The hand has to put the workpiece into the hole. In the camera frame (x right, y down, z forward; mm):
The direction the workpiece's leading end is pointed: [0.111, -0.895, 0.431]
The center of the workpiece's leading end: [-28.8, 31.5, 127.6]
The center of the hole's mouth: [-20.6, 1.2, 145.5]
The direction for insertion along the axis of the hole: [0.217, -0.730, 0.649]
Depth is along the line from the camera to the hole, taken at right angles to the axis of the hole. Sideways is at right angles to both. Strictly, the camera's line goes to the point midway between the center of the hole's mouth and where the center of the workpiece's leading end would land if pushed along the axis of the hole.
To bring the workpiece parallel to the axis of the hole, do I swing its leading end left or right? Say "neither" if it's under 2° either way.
right

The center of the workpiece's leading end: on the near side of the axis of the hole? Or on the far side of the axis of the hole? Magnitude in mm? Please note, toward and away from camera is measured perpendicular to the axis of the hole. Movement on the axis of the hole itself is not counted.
far side, 6.5 mm

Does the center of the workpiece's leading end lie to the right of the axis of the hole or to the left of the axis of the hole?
right

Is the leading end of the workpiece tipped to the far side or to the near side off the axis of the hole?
near side
